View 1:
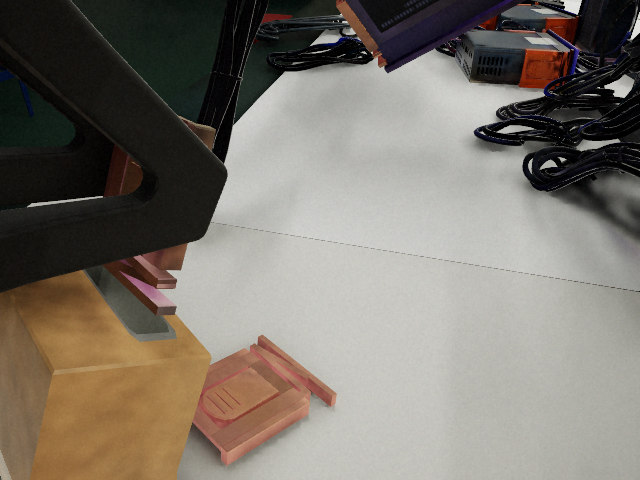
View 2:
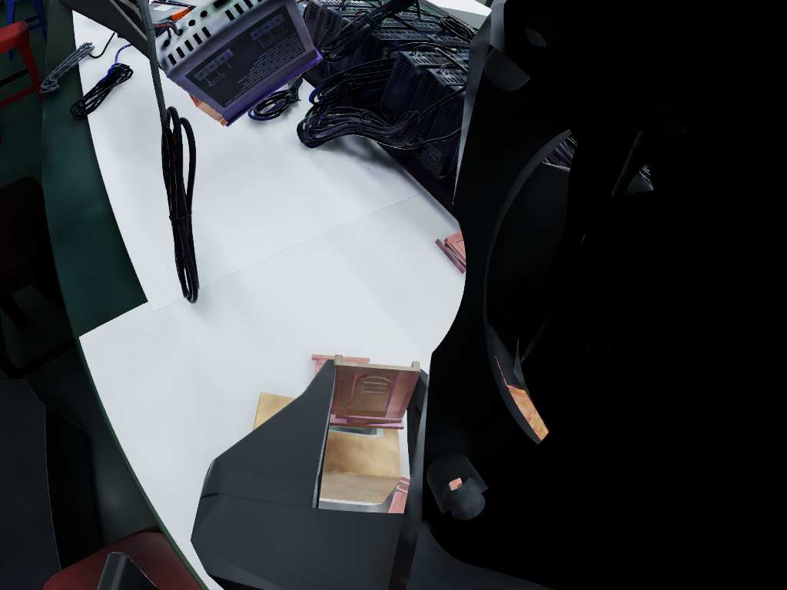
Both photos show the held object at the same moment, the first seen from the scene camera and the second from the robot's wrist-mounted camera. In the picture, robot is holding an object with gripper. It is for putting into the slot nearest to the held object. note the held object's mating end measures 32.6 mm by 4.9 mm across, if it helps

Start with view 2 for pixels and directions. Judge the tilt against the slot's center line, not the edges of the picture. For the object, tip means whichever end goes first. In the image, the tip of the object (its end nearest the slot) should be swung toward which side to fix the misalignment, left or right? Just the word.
left
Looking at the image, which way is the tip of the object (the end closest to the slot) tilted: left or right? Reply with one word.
right
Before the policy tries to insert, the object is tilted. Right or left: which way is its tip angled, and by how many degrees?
Right, 5 degrees
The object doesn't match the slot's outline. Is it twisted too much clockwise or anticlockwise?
anticlockwise
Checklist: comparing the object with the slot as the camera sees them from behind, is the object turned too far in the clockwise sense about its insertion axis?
No
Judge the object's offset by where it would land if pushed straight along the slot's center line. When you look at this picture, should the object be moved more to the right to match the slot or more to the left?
left
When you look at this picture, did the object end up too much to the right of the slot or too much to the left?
right
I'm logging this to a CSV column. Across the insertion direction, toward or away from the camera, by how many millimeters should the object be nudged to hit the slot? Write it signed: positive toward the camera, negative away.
-1.3
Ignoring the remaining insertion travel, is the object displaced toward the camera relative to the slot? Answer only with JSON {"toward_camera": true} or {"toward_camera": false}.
{"toward_camera": true}
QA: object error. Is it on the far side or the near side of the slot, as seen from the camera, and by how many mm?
Near side, 1.3 mm
